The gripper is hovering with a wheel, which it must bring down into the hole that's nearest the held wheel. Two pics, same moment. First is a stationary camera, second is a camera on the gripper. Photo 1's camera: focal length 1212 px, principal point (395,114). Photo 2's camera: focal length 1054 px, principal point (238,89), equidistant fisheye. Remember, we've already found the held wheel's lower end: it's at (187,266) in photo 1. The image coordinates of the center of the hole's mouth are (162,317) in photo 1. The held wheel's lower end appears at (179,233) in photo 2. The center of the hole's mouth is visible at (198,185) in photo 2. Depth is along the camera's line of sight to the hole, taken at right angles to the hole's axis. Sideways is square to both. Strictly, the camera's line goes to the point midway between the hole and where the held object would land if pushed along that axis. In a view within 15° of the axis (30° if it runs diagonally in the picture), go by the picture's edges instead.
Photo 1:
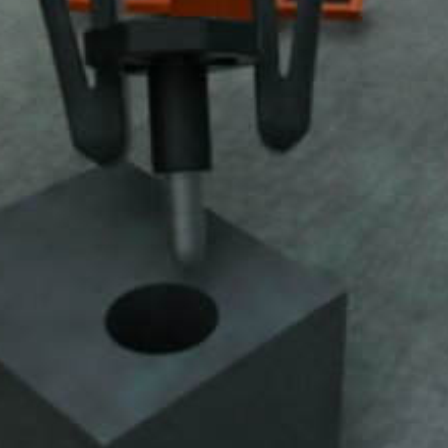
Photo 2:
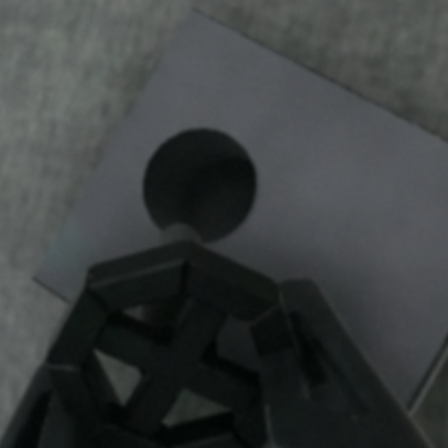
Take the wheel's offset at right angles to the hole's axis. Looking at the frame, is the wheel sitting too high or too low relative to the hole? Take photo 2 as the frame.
Too low
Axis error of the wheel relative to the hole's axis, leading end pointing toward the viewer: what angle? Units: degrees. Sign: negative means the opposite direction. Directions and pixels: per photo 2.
-29
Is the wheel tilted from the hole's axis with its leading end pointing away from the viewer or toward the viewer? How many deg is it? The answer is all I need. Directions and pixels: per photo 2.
Away, 29 degrees
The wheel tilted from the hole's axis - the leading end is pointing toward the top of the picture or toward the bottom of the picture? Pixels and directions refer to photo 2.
Up
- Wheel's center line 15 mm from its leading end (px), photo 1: (180,138)
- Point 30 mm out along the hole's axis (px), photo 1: (153,85)
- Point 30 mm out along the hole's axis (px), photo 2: (109,124)
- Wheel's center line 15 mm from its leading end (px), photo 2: (177,302)
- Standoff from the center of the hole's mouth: 3 mm
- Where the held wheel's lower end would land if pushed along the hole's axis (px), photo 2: (187,237)
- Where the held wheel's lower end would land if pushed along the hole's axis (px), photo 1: (188,289)
